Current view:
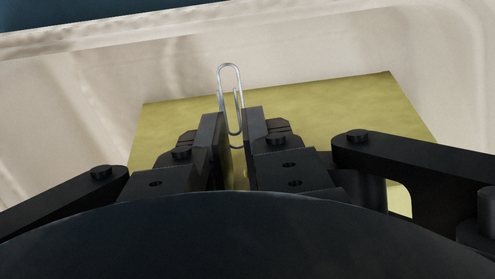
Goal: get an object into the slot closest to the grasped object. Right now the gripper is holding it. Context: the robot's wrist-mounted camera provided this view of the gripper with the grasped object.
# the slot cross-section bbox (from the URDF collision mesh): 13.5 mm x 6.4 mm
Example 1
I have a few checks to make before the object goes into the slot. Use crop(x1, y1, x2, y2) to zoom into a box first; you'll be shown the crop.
crop(160, 30, 320, 190)
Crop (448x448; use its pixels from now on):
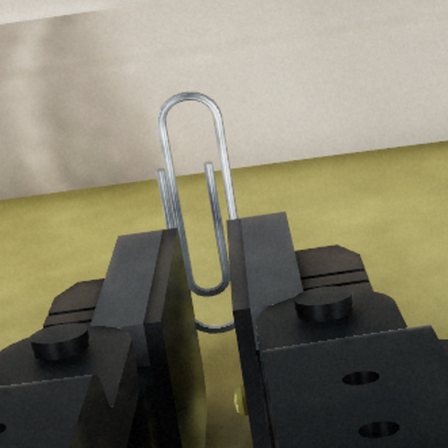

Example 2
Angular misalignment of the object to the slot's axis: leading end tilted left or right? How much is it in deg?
0°

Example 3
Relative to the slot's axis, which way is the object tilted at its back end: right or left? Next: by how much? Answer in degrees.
0°

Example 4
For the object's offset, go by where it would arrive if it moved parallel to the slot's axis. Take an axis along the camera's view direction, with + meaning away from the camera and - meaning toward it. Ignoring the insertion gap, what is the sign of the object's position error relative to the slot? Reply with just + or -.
+

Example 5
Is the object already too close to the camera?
No

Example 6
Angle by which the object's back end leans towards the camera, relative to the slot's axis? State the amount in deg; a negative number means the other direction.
+1

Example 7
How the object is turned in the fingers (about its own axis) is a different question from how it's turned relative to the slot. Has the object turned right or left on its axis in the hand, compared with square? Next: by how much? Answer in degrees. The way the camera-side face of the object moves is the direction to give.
0°

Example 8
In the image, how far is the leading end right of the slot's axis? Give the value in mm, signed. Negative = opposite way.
-7.1

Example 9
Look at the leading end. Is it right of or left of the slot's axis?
Left

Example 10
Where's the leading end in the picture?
(220, 332)

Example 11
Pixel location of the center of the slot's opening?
(291, 393)

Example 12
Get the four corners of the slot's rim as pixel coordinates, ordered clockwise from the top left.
(233, 385), (345, 371), (351, 401), (235, 416)

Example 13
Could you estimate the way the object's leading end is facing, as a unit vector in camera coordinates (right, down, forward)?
[0.13, 0.85, 0.52]

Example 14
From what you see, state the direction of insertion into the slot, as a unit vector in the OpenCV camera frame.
[0.12, 0.85, 0.51]

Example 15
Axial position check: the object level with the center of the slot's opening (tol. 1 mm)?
No

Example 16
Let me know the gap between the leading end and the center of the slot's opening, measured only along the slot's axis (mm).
8.2 mm

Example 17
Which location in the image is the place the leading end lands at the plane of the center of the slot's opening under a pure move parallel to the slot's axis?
(229, 391)

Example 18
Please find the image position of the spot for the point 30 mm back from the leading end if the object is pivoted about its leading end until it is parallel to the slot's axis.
(182, 91)
